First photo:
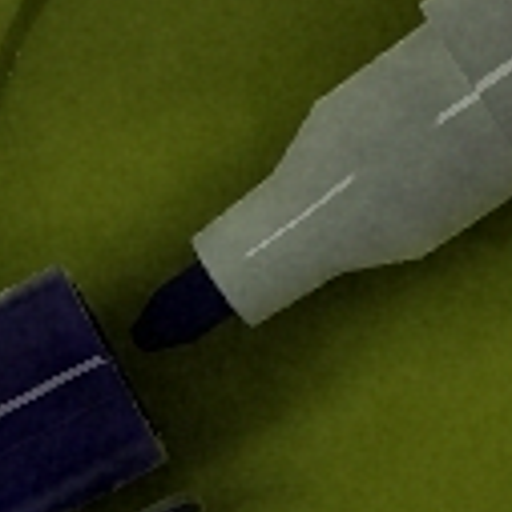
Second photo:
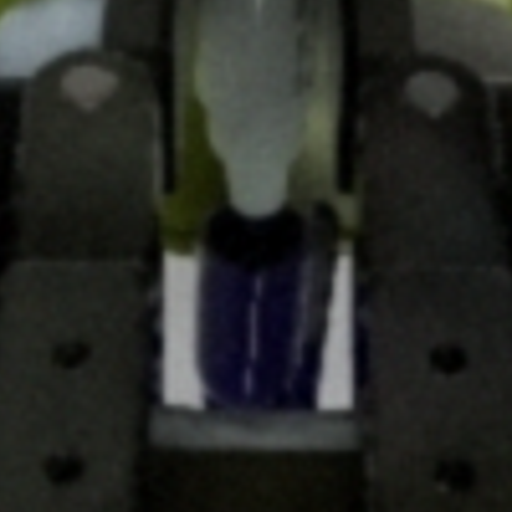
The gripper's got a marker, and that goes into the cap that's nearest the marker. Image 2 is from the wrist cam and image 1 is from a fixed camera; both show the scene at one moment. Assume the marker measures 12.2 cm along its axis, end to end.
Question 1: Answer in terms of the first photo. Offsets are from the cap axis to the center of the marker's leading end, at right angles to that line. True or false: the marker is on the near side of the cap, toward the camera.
True
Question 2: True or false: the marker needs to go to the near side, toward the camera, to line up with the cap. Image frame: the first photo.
False
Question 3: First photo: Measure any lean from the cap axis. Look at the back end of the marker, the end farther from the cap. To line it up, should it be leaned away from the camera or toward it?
Away
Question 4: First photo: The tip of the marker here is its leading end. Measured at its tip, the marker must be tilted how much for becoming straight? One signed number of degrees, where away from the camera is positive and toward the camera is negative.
-8°
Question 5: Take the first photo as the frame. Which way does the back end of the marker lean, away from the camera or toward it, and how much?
Toward the camera, 8 degrees.
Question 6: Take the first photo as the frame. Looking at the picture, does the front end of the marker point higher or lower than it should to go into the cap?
lower
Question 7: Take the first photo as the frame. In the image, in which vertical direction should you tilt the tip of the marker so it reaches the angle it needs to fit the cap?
Up
